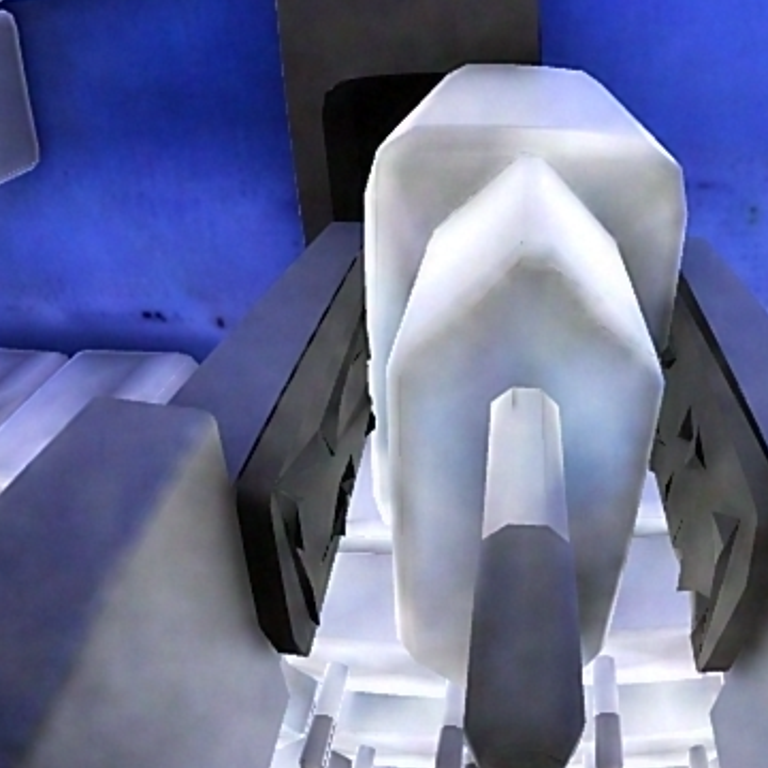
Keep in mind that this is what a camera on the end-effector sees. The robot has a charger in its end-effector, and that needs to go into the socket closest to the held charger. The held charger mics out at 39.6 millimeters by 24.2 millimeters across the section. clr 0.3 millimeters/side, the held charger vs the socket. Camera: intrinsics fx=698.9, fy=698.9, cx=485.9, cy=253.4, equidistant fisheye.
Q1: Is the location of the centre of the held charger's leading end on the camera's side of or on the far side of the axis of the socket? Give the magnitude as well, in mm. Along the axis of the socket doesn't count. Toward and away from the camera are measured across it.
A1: Camera's side, 6.9 mm
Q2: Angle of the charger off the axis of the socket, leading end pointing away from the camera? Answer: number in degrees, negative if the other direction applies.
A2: +1
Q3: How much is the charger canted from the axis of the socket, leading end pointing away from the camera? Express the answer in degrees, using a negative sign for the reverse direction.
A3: +1
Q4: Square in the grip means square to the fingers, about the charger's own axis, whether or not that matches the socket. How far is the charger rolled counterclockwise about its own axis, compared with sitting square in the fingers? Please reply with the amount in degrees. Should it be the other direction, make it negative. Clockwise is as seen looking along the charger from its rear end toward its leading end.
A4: -1
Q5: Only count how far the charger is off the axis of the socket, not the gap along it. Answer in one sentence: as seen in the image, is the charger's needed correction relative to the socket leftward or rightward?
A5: Its needed correction is leftward.
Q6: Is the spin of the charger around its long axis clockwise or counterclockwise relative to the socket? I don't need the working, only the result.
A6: Clockwise
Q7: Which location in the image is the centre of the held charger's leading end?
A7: (517, 194)
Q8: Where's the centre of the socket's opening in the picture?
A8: (408, 202)
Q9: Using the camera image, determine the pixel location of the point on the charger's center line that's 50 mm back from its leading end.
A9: (515, 352)
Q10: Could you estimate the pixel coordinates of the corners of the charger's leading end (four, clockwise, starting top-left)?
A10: (442, 60), (607, 70), (583, 316), (435, 307)
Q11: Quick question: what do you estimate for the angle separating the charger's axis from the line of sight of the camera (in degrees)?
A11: 16°
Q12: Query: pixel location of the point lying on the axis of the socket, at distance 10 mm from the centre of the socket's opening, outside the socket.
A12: (396, 222)
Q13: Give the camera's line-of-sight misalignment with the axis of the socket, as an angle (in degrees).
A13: 20°
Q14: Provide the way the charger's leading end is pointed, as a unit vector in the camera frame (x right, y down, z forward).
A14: [0.04, -0.35, 0.94]
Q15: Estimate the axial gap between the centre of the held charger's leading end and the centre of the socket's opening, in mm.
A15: 0.8 mm
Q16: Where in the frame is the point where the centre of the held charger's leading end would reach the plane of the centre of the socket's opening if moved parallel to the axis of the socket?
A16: (517, 193)
